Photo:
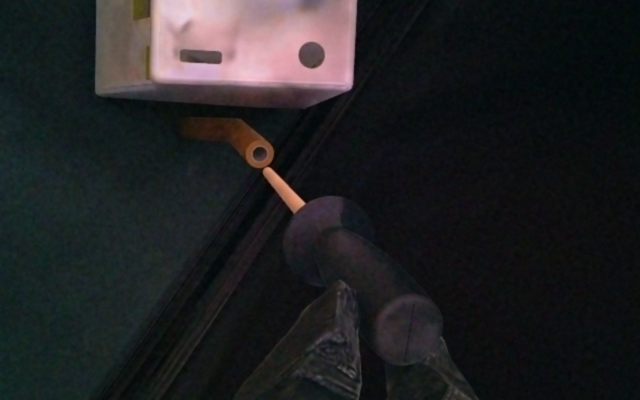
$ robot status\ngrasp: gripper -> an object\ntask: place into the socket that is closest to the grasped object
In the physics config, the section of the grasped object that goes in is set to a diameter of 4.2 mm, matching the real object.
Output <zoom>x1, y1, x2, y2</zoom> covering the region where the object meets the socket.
<zoom>220, 130, 320, 230</zoom>
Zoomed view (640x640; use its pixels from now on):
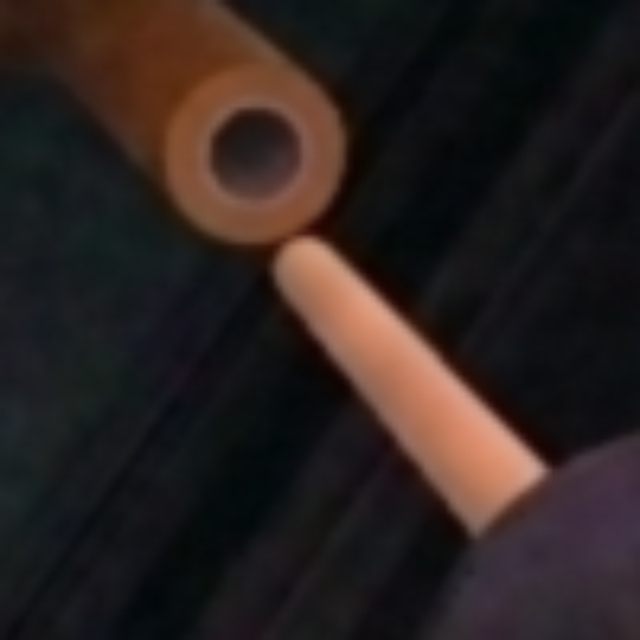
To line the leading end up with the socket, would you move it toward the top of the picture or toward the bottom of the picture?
up
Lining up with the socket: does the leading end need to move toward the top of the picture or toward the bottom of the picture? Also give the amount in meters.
0.0043 m up
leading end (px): (302,265)
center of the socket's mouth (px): (255,154)
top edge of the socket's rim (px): (254,106)
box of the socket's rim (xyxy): [208, 107, 302, 201]
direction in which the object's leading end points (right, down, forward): [-0.27, -0.26, 0.93]
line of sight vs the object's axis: 17 degrees
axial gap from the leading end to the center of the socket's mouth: 0.0105 m
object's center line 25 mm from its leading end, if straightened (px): (406,373)
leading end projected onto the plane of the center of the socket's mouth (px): (263,226)
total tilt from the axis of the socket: 1 degree
